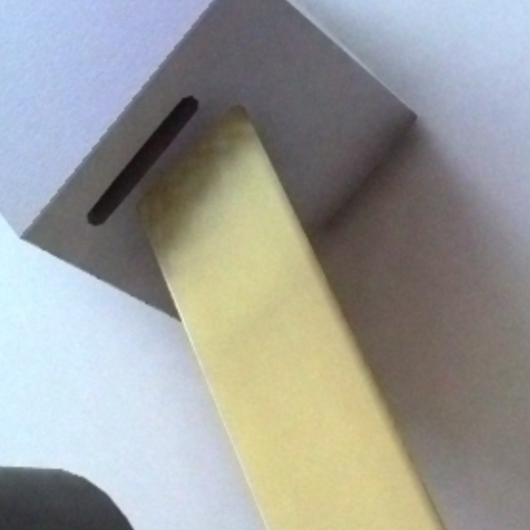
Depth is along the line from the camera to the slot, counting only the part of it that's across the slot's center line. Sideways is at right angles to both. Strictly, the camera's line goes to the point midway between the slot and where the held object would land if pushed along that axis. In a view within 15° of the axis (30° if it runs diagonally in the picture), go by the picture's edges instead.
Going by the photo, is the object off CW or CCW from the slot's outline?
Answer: It's off 5° CCW.
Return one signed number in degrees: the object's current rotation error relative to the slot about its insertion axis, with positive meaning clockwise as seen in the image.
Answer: -5
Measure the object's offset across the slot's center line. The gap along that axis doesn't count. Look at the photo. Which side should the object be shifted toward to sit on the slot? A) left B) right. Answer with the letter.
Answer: A
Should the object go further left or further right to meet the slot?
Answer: left
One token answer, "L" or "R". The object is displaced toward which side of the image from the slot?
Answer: R
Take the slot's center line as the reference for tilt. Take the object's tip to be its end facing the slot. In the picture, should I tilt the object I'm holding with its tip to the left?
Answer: Yes
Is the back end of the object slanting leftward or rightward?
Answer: It slants leftward.
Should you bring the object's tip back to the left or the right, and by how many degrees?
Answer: The left, 13°
